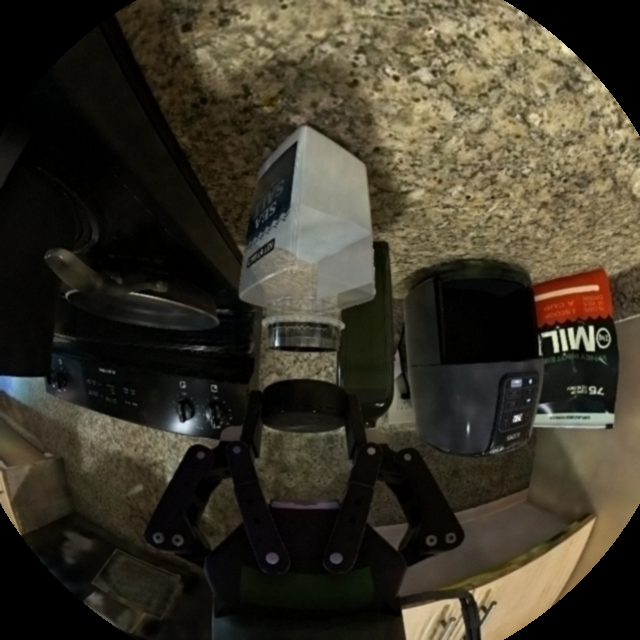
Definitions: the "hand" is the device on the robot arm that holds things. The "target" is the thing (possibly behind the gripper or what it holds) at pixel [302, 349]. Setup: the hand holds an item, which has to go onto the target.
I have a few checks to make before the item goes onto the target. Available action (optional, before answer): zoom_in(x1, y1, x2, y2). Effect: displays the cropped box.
zoom_in(210, 300, 380, 470)
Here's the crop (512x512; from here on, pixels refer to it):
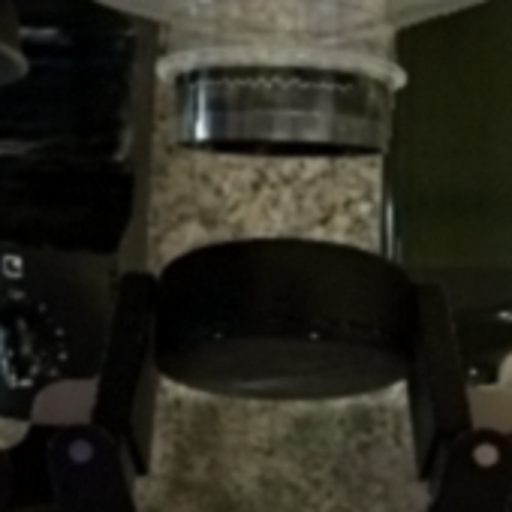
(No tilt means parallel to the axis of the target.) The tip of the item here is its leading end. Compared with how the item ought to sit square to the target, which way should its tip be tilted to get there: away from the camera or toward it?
Toward it
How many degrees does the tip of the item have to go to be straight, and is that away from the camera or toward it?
27°, toward the camera
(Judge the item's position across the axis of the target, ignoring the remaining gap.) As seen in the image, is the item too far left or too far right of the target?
Too far right
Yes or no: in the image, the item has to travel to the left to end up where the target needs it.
Yes
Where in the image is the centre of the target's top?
(278, 149)
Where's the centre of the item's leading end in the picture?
(284, 289)
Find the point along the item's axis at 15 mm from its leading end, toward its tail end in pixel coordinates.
(283, 354)
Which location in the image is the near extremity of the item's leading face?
(286, 236)
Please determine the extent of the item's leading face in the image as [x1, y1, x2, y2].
[158, 236, 411, 327]
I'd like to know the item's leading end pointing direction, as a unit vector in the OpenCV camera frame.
[-0.01, -0.79, 0.62]
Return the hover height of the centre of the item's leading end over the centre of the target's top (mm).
31 mm
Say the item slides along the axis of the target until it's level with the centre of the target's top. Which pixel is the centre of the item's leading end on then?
(288, 149)
